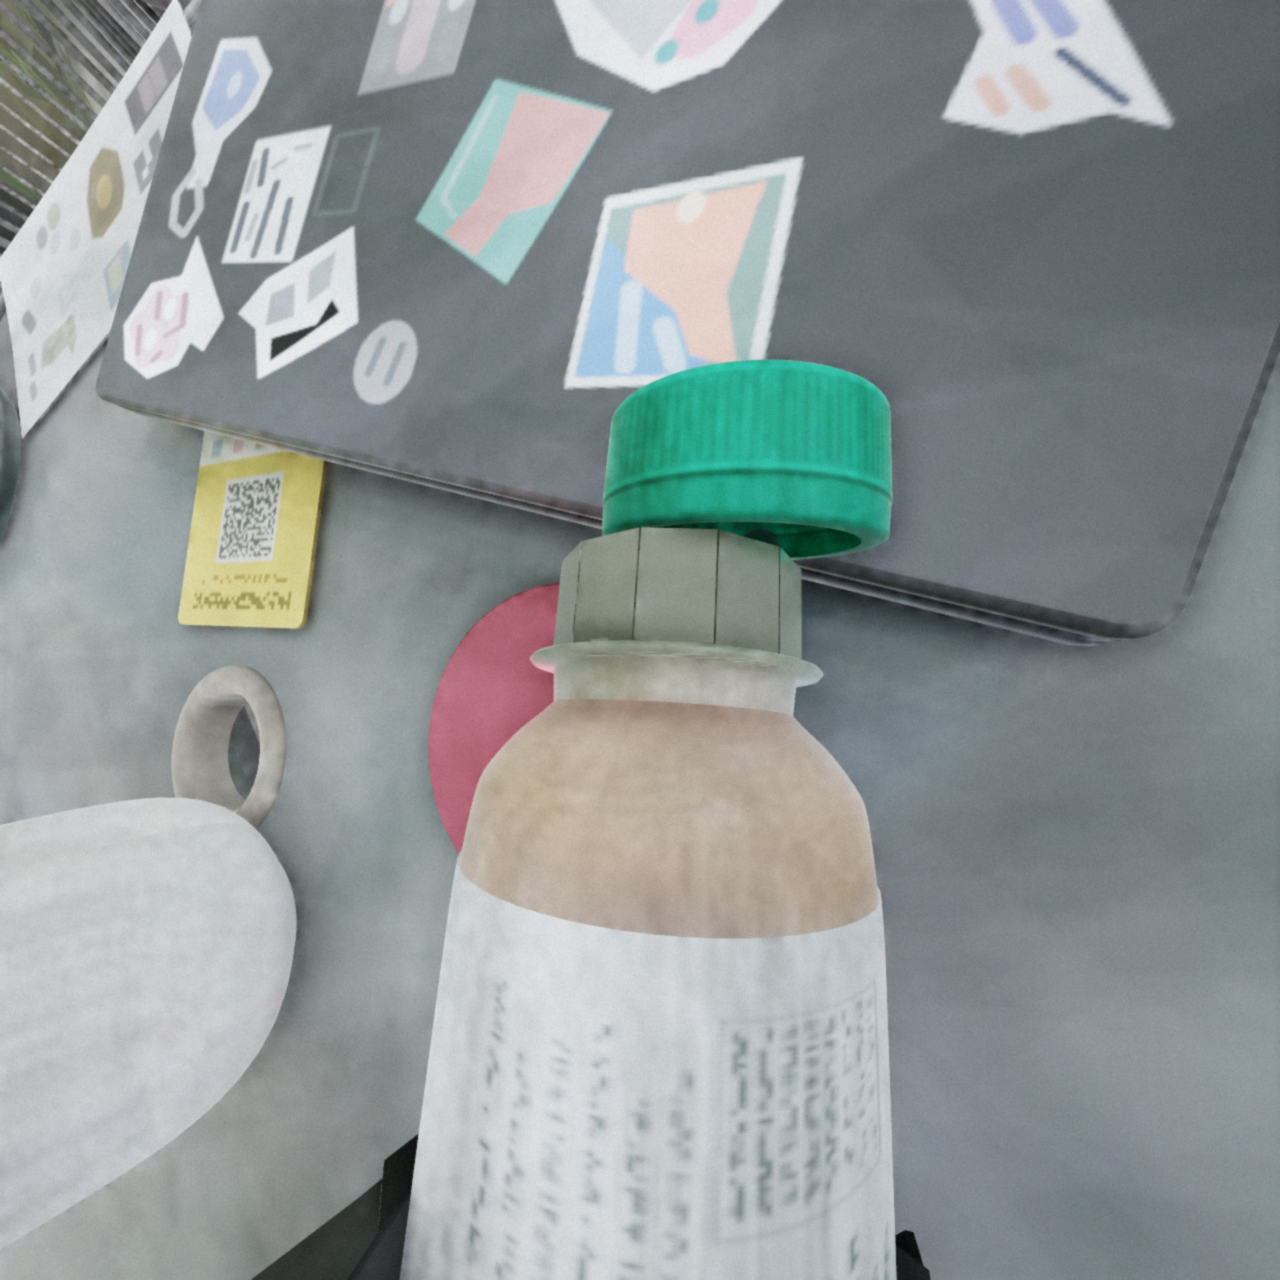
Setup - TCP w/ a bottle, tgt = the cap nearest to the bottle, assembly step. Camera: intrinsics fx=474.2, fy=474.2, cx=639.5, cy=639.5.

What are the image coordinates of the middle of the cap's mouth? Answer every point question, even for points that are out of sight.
[737, 544]
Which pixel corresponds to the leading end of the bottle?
[678, 576]
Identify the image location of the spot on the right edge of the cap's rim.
[856, 546]
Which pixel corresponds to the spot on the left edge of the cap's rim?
[624, 543]
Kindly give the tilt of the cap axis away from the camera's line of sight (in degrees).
81 deg
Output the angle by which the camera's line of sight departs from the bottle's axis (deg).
71 deg
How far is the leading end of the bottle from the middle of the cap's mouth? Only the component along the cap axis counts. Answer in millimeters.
5.0 mm
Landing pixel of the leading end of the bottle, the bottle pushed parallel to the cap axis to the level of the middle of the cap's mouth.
[680, 543]
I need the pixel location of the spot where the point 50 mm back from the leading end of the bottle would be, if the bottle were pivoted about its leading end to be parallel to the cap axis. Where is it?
[666, 896]
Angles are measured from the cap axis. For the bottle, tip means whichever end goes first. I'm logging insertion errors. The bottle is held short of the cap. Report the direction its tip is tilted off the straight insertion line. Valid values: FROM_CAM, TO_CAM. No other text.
FROM_CAM
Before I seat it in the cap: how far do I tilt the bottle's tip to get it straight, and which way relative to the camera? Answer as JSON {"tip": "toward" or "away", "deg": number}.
{"tip": "toward", "deg": 14}
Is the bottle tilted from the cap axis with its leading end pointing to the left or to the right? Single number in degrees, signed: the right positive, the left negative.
0
